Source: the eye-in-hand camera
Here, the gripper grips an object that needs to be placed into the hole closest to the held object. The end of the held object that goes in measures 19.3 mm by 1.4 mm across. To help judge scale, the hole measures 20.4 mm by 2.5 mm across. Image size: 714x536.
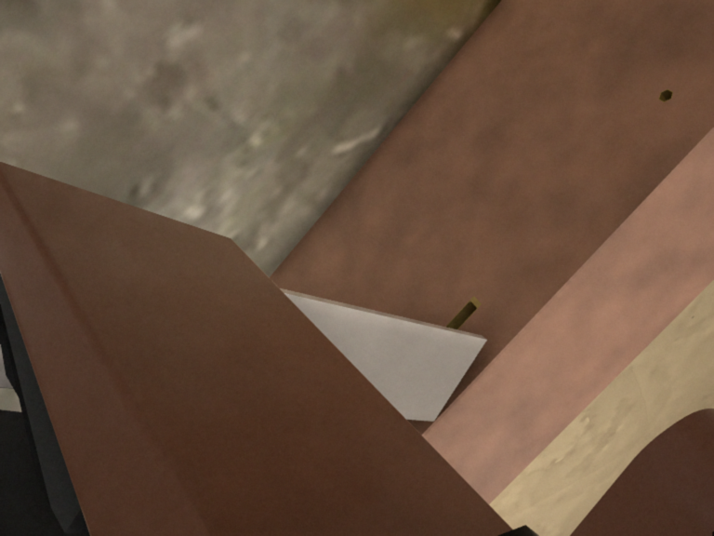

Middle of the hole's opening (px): (439, 341)
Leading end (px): (458, 379)
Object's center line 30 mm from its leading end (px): (350, 359)
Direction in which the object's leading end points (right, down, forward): [0.65, 0.21, 0.73]
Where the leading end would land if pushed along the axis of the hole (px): (478, 389)
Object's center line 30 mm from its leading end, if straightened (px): (354, 329)
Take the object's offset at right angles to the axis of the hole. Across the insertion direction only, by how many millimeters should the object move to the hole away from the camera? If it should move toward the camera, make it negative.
+13.4 mm
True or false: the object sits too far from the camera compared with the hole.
False
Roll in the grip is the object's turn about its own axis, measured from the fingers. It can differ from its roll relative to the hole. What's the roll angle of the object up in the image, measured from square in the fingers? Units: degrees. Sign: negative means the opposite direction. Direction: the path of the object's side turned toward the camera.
3
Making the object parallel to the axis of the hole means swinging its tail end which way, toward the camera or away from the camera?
Away
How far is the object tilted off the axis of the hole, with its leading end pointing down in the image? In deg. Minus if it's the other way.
-8
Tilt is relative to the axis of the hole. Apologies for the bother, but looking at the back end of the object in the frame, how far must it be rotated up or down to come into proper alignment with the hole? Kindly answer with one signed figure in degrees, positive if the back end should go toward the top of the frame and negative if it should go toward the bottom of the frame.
+8°
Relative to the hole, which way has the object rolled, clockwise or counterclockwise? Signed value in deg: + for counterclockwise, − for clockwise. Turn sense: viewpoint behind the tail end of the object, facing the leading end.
6
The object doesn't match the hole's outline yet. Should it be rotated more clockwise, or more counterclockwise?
It should be rotated more clockwise.
